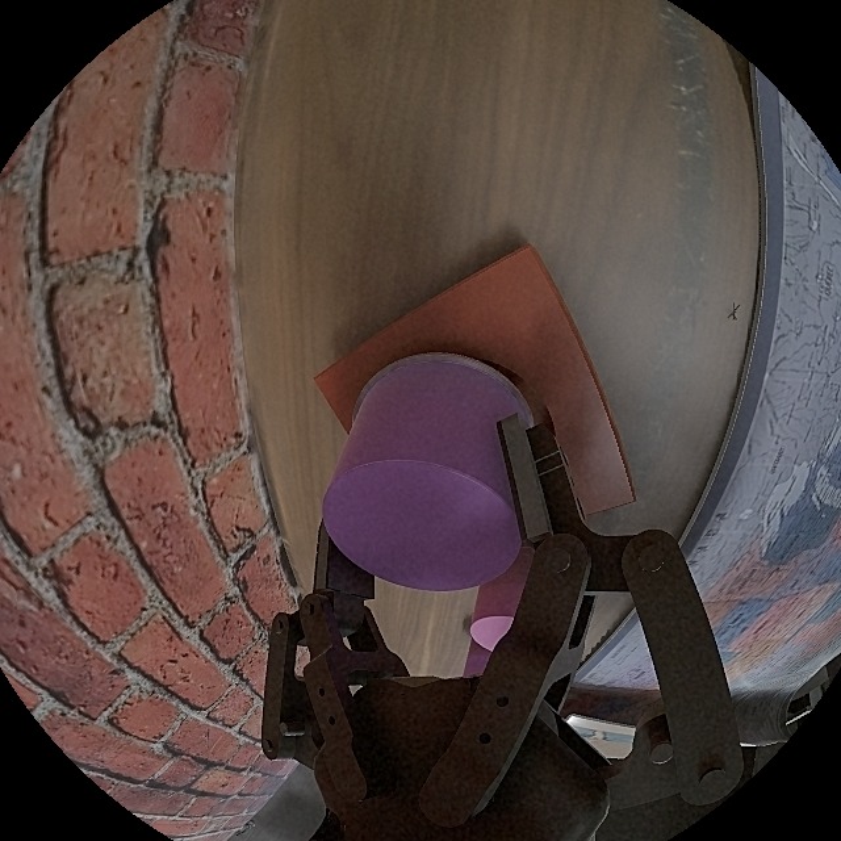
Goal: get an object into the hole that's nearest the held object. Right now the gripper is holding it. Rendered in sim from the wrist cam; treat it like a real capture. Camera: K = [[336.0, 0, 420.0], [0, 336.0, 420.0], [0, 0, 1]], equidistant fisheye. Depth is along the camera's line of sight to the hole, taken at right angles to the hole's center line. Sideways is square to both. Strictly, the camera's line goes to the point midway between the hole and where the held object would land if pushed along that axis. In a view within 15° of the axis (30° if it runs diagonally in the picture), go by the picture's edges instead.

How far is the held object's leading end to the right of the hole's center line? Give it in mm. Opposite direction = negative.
-10.0
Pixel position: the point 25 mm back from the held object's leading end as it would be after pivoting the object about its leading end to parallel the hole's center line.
(418, 473)
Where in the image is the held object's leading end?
(442, 439)
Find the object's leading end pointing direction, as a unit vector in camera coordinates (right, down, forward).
[0.18, -0.52, 0.84]
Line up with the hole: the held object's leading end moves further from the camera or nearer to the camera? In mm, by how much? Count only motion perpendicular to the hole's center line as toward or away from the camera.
3.3 mm further
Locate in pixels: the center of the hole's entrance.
(467, 442)
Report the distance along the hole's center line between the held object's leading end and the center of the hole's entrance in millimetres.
13.3 mm
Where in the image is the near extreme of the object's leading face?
(486, 362)
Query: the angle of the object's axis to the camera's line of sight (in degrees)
35
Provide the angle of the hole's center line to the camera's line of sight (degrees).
33
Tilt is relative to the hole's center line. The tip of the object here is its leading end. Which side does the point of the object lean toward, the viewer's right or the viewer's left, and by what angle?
The viewer's left, 12°
